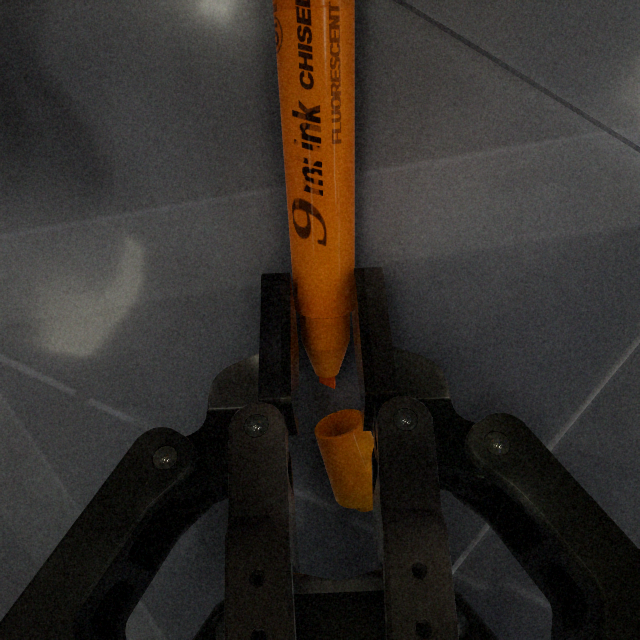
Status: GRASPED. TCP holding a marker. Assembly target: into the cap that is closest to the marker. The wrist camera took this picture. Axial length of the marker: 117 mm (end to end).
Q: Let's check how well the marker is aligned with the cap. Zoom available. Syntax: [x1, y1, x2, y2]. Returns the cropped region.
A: [220, 250, 420, 450]
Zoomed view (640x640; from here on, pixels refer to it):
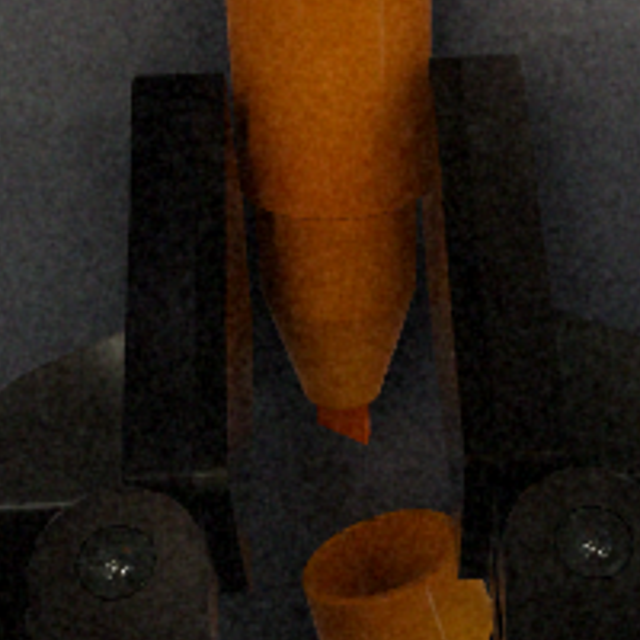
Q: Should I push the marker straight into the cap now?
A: Not yet. Tilt the marker's tail end 15 degrees left and 8 degrees to the far side, pivoting on its leading end. Then push it straight in.
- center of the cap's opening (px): [381, 554]
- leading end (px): [350, 438]
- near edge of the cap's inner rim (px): [393, 589]
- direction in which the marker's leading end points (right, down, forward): [0.04, 0.91, 0.41]
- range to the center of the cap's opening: 16.7 cm
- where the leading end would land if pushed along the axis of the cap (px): [387, 543]
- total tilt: 17 degrees
